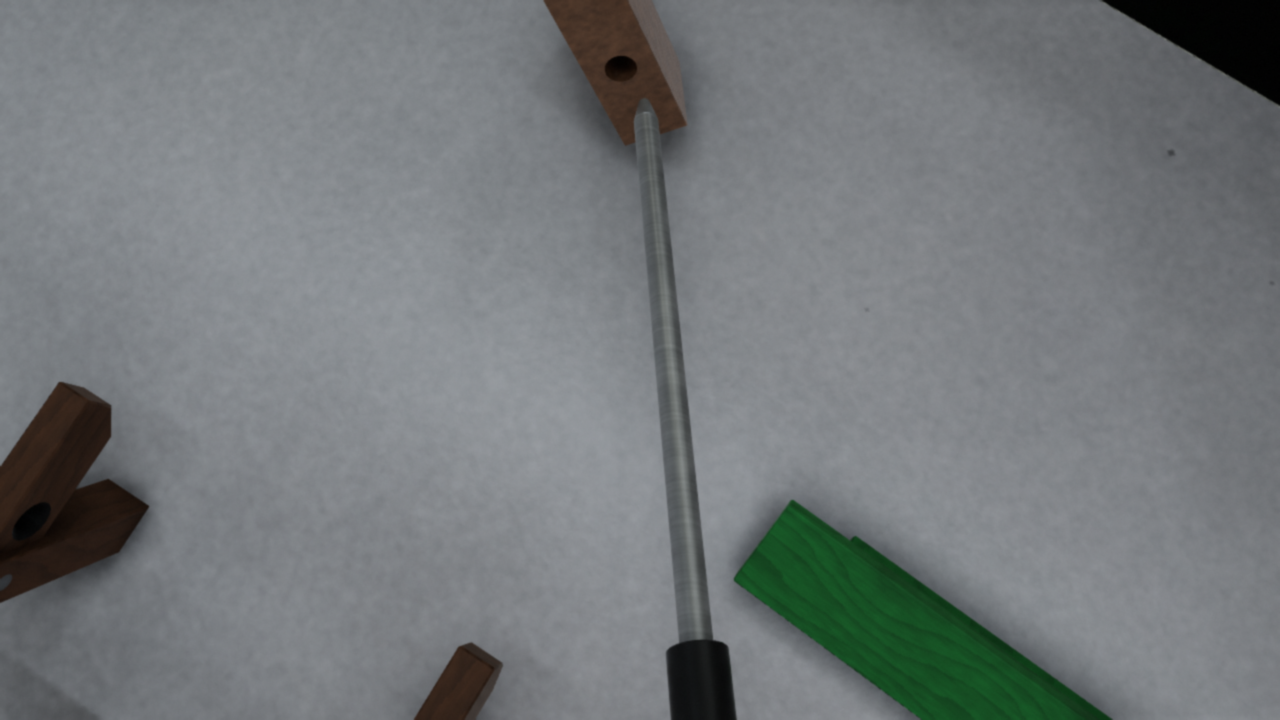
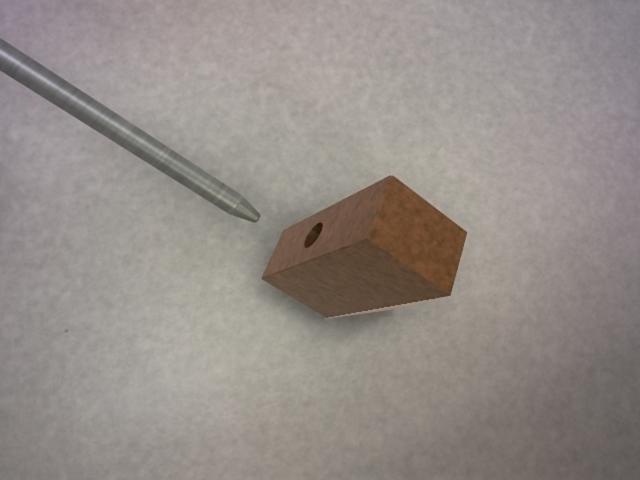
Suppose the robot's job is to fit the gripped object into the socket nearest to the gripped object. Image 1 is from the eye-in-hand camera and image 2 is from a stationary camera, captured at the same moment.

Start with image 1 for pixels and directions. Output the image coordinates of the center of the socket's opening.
(620, 68)

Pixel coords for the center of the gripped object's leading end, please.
(644, 101)

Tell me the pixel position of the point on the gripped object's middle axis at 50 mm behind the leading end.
(659, 257)

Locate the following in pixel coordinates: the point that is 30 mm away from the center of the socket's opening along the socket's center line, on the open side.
(627, 151)

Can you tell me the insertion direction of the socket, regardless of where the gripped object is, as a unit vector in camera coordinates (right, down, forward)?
[-0.06, -0.83, 0.55]

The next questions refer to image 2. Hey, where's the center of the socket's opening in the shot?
(313, 235)

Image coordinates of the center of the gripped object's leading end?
(258, 218)

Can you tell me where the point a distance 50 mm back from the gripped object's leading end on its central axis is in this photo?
(78, 104)

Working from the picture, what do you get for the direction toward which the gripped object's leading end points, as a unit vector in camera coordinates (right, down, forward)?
[0.78, 0.51, 0.36]

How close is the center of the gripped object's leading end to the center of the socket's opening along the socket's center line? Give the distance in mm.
17.1 mm

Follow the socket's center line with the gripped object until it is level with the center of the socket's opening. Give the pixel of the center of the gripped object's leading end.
(309, 251)

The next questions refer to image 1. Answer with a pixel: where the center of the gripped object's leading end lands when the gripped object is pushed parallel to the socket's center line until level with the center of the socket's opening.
(639, 56)

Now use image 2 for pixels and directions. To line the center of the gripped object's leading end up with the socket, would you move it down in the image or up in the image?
Up

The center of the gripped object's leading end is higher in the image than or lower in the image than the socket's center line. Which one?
Lower

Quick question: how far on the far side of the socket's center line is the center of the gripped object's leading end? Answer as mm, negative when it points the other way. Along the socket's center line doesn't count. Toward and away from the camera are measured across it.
-4.4

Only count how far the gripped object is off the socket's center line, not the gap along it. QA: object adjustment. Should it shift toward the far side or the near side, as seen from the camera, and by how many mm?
Far side, 4.4 mm

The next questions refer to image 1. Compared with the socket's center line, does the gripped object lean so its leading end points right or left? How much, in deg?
0°
